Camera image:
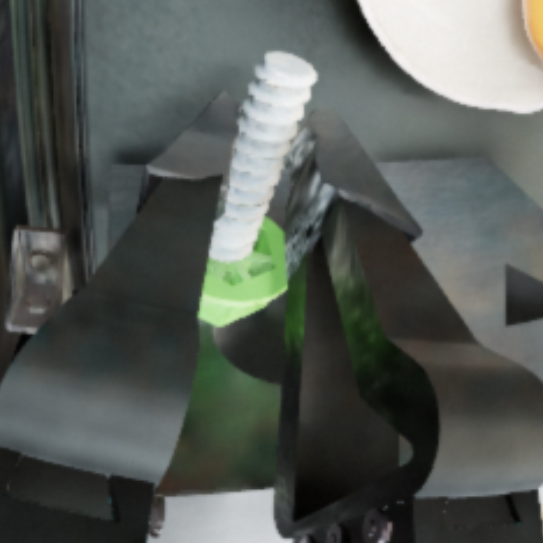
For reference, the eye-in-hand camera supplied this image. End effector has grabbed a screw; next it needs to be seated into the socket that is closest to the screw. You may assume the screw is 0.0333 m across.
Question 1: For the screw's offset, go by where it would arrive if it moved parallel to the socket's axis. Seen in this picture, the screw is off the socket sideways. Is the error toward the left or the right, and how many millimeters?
Toward the left, 19.1 mm

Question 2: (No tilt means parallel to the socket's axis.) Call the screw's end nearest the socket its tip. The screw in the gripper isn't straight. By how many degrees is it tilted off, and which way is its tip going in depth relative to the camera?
5°, tip away from the camera

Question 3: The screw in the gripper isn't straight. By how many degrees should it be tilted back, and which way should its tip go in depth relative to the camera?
5°, tip toward the camera

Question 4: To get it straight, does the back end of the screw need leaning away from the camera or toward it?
Away from the camera

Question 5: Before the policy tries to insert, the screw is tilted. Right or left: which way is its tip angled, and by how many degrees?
Left, 10 degrees
